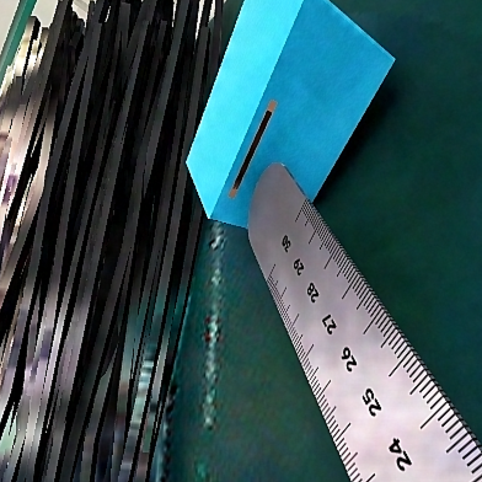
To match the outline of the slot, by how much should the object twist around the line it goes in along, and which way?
Clockwise, 3°.
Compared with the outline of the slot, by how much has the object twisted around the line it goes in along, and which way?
Anticlockwise, 3°.
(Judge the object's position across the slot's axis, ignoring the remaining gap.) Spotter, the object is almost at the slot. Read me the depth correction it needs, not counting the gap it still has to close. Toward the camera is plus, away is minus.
+6.1 mm
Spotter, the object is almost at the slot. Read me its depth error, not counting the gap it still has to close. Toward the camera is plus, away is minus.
-6.1 mm
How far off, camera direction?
6.1 mm too far from the camera.
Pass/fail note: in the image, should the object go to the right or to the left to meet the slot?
To the right
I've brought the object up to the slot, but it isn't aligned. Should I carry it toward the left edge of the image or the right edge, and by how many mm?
The right edge, 4.1 mm
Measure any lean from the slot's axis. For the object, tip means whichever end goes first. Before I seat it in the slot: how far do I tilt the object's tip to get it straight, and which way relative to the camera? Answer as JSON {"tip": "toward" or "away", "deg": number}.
{"tip": "toward", "deg": 5}
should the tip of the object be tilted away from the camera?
no
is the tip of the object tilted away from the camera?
yes
